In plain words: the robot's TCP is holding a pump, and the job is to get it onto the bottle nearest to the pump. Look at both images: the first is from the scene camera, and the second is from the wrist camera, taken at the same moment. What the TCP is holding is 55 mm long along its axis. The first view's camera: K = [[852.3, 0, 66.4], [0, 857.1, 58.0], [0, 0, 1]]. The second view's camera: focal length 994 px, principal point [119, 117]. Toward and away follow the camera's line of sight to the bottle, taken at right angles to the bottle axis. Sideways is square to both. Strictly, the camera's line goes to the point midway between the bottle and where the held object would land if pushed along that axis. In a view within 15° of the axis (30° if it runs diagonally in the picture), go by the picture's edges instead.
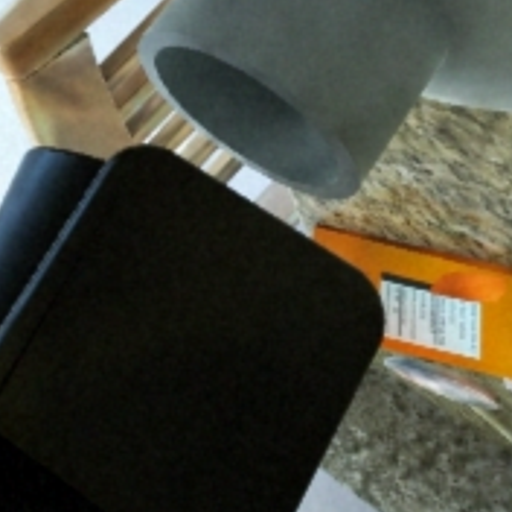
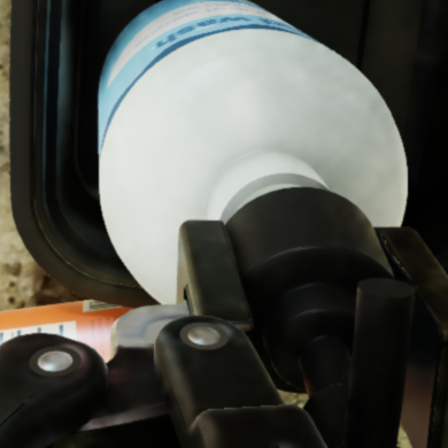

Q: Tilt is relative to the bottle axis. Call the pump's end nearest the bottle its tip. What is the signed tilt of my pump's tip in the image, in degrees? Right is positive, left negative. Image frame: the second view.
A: 8°
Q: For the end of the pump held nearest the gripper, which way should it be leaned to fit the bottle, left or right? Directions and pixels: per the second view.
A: right
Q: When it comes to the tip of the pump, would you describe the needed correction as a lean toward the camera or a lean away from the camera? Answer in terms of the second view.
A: Away
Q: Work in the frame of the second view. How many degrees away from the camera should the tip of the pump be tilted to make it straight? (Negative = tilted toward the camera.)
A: 11°
